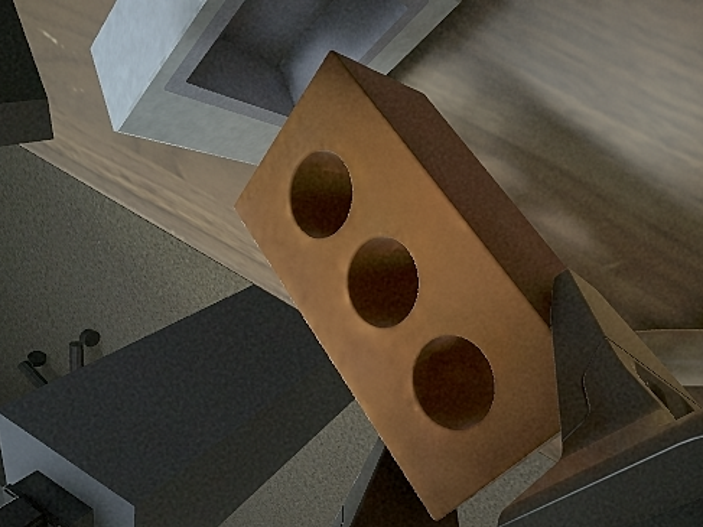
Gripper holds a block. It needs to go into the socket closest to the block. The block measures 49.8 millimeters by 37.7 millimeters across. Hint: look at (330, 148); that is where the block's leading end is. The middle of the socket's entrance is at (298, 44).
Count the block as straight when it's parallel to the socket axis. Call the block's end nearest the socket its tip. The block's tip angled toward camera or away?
away
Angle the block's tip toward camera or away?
toward
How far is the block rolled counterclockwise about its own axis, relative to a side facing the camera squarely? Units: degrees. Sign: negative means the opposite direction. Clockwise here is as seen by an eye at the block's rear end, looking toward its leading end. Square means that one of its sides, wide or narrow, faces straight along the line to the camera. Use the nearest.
27.5
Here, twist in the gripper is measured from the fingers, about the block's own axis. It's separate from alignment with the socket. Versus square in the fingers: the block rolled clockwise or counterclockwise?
clockwise
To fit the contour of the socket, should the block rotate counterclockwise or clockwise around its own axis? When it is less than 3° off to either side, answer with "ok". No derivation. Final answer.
ok
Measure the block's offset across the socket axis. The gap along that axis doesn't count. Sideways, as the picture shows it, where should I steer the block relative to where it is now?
Further right
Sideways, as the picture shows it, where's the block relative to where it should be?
Too far left
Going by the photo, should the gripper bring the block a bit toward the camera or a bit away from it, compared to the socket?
A bit toward the camera, 4.8 mm.
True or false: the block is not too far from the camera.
False
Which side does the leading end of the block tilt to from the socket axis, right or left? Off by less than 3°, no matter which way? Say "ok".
left
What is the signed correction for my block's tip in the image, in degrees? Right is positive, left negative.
13.8°
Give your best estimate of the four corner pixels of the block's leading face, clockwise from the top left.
(329, 47), (424, 92), (330, 218), (231, 206)
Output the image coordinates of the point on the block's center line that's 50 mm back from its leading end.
(430, 285)
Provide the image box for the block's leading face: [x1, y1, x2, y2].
[231, 47, 424, 218]
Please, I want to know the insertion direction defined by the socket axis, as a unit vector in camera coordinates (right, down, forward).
[-0.35, -0.92, 0.18]
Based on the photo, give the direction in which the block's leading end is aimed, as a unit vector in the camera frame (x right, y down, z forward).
[-0.56, -0.79, 0.25]
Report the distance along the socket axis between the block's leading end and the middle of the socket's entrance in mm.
30.0 mm
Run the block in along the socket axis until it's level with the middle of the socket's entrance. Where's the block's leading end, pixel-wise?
(297, 58)
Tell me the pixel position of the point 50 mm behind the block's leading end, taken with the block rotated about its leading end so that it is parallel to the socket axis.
(390, 312)
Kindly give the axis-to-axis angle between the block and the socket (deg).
14.8°
